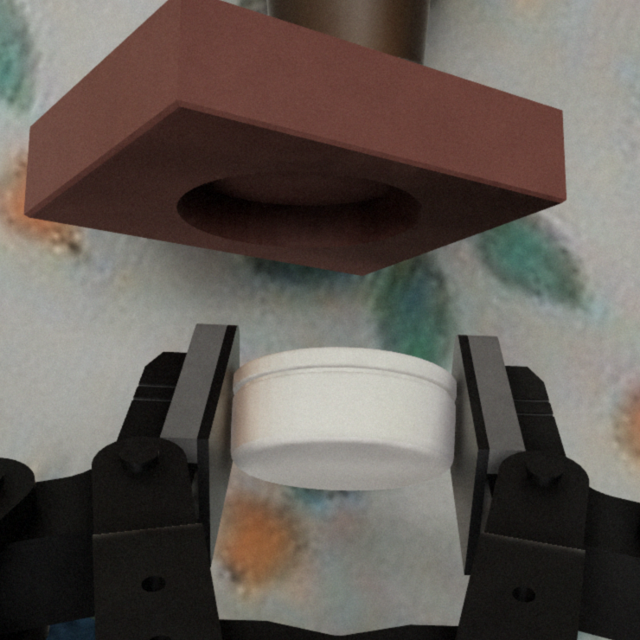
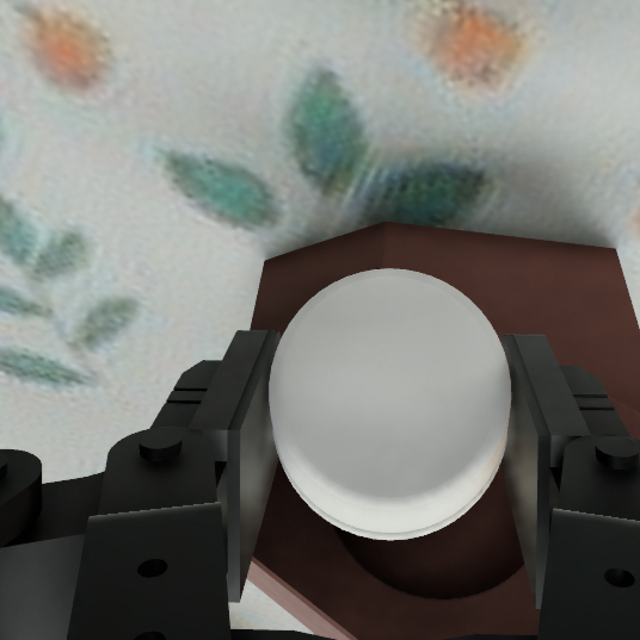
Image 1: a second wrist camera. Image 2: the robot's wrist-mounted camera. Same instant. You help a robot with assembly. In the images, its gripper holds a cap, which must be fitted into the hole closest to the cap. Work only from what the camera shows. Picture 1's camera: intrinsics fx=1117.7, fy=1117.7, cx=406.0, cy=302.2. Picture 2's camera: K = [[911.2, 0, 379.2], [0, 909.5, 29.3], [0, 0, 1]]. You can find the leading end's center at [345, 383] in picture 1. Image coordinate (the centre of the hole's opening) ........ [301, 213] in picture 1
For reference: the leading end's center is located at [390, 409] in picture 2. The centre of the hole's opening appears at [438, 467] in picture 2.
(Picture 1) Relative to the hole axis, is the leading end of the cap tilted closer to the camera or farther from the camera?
farther

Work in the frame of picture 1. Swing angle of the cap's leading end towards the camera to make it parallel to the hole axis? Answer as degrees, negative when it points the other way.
8.7

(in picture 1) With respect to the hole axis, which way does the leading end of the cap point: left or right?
right

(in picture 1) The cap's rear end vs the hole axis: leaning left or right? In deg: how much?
1.8 degrees left

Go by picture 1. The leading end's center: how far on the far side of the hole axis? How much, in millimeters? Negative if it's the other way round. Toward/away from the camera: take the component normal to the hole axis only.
-3.7

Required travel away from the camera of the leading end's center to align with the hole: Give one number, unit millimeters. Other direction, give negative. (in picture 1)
3.7
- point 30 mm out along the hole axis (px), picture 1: [299, 382]
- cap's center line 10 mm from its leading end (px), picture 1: [343, 442]
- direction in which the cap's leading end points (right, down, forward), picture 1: [0.01, -0.93, 0.38]
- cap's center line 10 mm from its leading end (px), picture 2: [389, 388]
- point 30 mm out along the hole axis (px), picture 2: [438, 389]
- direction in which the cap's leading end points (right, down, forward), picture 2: [0.02, 0.64, 0.77]
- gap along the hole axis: 30.9 mm
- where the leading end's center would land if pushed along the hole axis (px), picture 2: [397, 488]
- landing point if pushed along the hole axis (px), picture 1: [345, 207]

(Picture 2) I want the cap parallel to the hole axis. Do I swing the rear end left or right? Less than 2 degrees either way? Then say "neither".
neither
